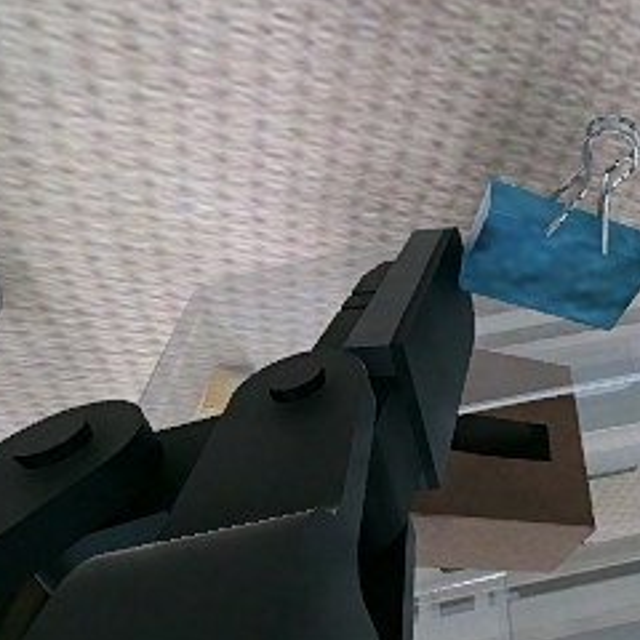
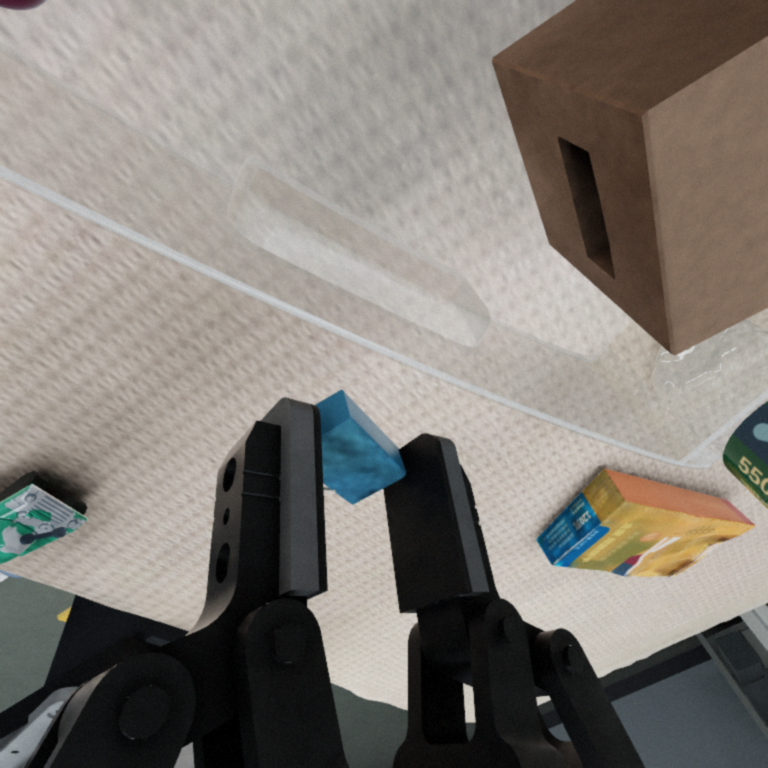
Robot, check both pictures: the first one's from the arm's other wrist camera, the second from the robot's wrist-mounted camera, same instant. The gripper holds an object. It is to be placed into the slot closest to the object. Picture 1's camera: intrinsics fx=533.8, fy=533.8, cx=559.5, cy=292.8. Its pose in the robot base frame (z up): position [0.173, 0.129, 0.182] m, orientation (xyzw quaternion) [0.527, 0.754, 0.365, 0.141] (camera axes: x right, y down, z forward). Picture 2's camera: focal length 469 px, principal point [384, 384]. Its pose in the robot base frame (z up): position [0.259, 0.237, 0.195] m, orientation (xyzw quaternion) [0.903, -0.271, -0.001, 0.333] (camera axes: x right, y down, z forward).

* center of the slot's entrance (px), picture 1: [497, 436]
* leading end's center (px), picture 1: [535, 294]
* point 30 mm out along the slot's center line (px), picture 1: [539, 371]
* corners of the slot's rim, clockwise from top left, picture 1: [443, 409], [547, 425], [551, 463], [440, 450]
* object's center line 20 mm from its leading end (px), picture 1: [584, 206]
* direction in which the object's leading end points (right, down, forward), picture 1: [-0.41, 0.69, 0.60]
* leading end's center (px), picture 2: [377, 434]
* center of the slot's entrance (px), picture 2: [588, 212]
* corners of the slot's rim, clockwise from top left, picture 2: [556, 135], [590, 152], [617, 281], [587, 256]
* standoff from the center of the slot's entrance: 64 mm
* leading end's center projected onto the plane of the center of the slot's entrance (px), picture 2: [632, 294]
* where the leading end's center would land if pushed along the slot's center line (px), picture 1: [439, 470]
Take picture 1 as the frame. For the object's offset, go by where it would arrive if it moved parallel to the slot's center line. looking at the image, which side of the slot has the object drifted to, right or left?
left
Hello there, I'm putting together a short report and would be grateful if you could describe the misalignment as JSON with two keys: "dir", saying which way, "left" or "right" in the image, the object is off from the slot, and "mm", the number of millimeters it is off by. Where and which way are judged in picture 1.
{"dir": "left", "mm": 9}
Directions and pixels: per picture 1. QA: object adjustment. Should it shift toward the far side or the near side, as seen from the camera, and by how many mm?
Far side, 18 mm
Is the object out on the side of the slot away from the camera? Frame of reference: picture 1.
No
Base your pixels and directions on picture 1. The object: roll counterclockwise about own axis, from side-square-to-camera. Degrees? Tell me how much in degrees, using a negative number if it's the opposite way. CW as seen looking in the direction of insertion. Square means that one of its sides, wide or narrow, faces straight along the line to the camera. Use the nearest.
20
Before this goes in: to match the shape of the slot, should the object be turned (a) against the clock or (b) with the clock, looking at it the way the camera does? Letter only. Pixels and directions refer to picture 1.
a
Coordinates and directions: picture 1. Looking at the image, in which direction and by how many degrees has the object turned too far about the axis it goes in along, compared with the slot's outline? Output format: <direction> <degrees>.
clockwise 4
